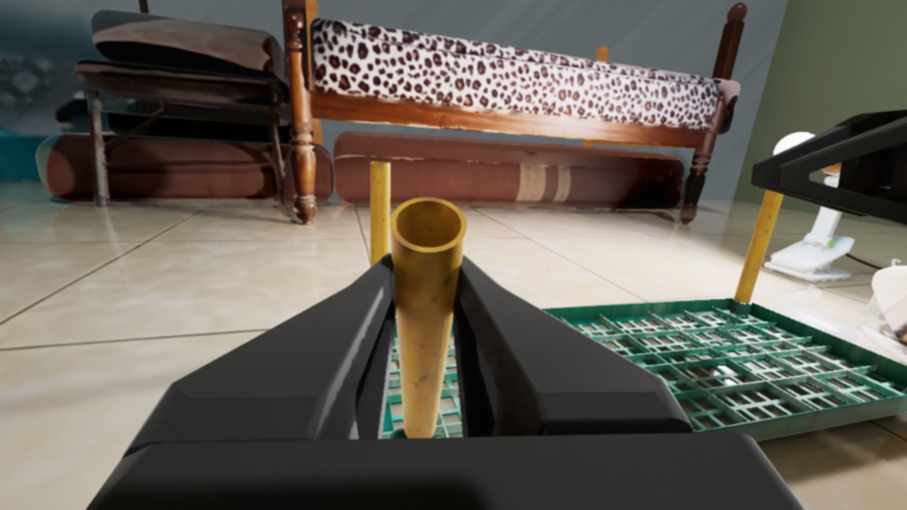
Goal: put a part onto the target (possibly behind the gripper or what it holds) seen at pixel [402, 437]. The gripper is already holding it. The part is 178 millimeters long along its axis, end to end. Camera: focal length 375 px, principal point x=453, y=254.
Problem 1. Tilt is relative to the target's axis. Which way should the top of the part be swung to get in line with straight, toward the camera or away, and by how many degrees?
Away from the camera, 33°
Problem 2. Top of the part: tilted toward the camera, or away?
Toward
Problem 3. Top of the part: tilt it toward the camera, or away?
Away
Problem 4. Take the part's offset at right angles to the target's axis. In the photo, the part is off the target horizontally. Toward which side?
The right side
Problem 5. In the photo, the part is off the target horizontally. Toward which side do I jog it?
The left side
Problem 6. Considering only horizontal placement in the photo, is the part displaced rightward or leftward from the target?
It's displaced rightward.
